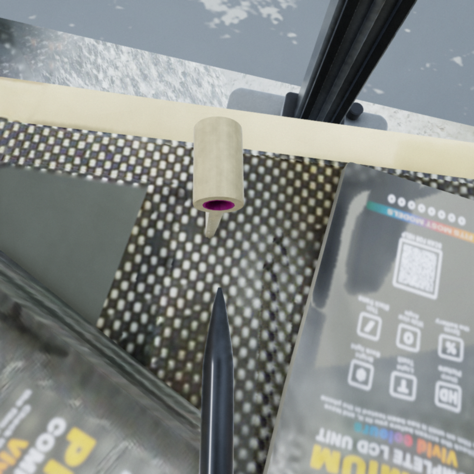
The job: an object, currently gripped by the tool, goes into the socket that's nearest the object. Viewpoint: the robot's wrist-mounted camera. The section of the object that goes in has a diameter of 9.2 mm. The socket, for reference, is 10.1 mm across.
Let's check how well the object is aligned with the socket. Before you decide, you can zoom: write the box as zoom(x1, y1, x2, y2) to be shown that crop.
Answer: zoom(120, 170, 380, 430)
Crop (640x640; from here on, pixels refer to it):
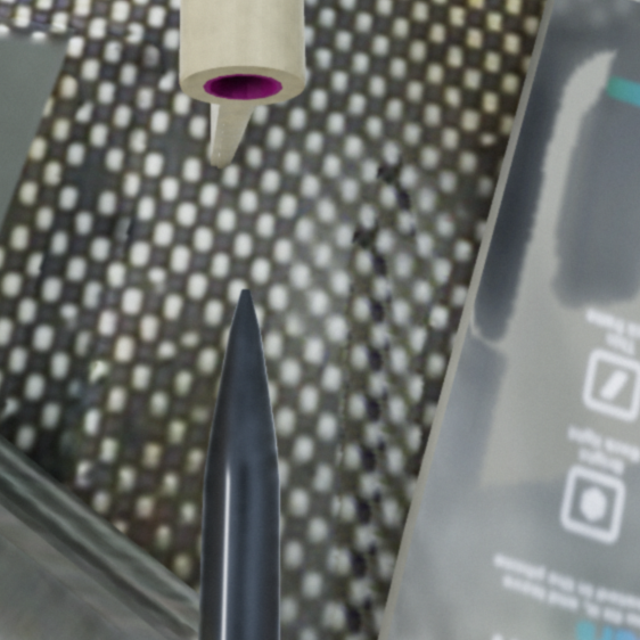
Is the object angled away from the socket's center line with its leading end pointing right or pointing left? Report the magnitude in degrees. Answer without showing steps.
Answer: 1.6° right
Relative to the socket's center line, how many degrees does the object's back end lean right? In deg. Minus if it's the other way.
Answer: -1.6
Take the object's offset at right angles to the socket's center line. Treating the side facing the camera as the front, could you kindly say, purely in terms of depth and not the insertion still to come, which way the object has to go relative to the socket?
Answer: Toward the back
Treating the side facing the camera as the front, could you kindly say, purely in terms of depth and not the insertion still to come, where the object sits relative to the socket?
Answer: In front of it
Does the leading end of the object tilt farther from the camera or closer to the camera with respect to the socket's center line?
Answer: Farther
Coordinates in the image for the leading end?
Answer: [245, 289]
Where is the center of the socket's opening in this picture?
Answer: [243, 87]
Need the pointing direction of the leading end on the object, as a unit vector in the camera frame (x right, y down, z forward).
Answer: [0.00, -0.95, 0.32]
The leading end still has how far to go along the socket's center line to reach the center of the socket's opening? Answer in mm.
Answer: 29.6 mm
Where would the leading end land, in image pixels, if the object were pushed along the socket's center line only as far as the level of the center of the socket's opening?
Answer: [243, 72]
